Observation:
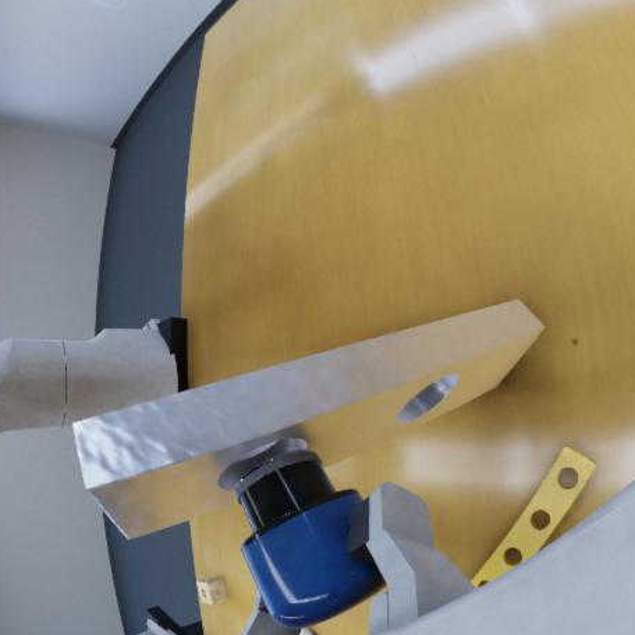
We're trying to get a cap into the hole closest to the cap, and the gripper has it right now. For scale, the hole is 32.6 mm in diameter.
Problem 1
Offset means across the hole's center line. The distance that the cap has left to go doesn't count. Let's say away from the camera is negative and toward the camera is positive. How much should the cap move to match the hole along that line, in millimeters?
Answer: +5 mm
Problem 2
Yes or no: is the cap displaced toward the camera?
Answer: No
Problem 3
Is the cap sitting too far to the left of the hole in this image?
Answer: No
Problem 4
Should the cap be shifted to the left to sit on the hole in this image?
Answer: Yes
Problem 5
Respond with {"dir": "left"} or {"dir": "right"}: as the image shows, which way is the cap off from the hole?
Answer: {"dir": "right"}
